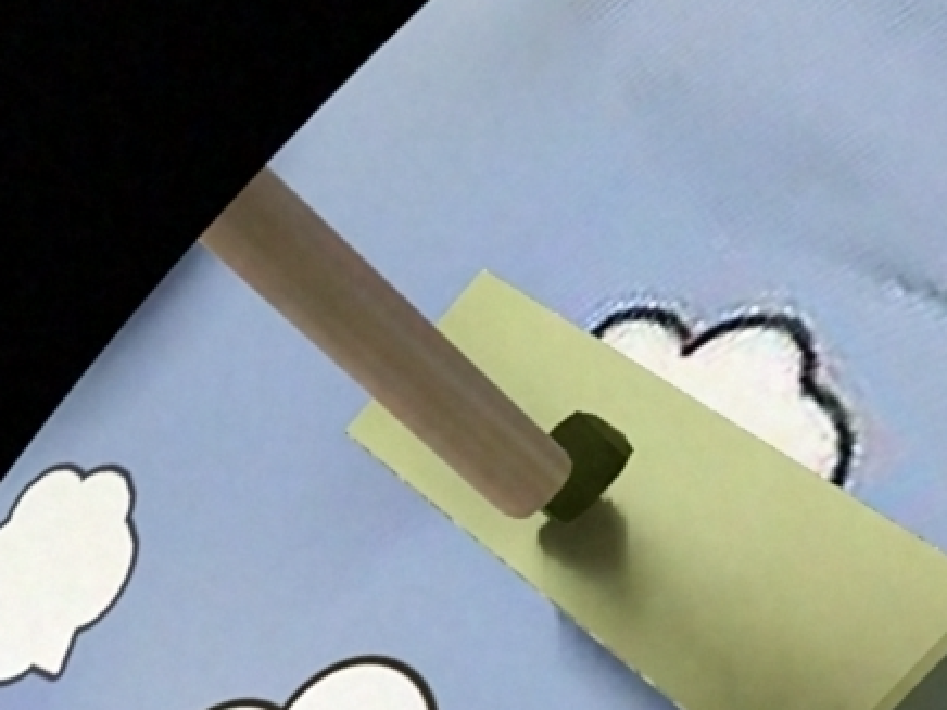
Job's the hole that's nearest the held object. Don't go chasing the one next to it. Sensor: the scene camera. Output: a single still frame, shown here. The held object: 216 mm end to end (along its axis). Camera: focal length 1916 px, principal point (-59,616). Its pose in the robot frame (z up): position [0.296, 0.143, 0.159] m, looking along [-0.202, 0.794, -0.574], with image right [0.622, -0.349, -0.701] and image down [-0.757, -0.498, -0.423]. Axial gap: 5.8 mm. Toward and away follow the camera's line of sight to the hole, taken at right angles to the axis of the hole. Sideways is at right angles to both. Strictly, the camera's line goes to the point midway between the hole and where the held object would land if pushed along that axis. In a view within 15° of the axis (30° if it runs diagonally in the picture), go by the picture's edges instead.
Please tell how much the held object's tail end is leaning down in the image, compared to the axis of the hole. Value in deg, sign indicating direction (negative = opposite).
-1
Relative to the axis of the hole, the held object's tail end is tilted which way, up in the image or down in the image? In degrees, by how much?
Up, 1°
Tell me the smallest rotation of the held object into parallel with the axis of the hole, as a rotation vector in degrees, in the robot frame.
[3, -1, 0]
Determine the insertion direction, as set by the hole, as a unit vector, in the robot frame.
[0.00, 0.00, -1.00]
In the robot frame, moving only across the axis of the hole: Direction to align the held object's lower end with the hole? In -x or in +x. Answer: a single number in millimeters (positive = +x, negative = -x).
+3
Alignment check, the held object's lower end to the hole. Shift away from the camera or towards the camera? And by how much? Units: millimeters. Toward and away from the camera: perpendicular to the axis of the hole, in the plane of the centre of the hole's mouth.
Away, 4 mm
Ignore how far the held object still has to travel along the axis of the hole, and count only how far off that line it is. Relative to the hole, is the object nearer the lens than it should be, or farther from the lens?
Nearer
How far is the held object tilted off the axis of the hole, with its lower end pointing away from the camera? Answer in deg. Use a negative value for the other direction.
-3
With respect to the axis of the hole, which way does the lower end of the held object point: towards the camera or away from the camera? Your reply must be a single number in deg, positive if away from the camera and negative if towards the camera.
-3
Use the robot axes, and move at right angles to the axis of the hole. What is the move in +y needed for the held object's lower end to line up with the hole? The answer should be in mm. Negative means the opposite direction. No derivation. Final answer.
+4
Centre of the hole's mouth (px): (572,465)
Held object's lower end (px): (532,483)
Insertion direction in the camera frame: [0.70, 0.42, 0.57]
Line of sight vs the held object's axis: 47°
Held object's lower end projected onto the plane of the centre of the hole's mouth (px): (572,518)
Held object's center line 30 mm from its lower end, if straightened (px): (296,274)
